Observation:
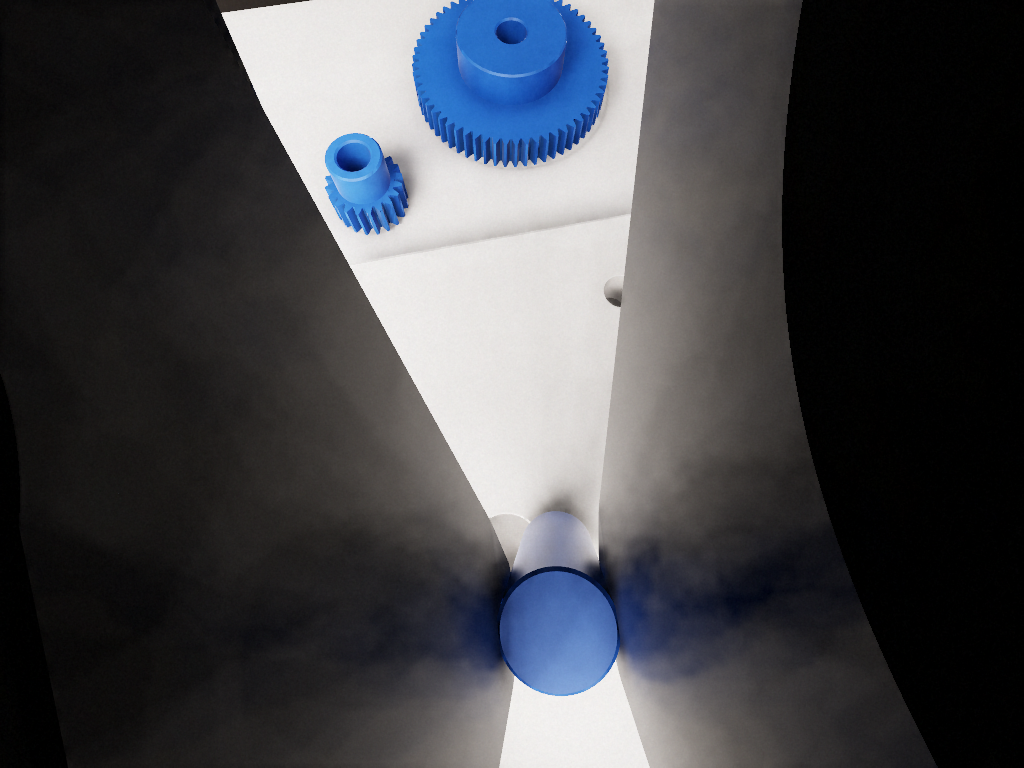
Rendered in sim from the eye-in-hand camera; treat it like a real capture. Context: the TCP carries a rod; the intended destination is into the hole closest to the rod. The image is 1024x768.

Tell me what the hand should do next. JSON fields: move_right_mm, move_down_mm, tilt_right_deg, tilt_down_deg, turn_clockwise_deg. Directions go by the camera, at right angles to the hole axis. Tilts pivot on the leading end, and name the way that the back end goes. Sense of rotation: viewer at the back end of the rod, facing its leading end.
{"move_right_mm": -11.2, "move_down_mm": 1.0, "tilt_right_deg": 6, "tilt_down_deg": -9, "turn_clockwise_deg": 0}
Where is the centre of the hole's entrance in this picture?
(507, 550)
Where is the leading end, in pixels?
(556, 546)
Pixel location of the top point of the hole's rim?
(507, 513)
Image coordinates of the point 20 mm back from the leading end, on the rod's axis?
(556, 570)
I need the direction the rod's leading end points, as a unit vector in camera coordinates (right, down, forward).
[0.08, 0.10, 0.99]
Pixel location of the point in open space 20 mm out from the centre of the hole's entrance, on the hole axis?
(508, 557)
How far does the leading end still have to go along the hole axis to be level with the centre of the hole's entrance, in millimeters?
Unclear when looking along the axis: roughly 0 to 6 mm. A look from the side would settle it.
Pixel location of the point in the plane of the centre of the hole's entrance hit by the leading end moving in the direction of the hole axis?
(554, 546)
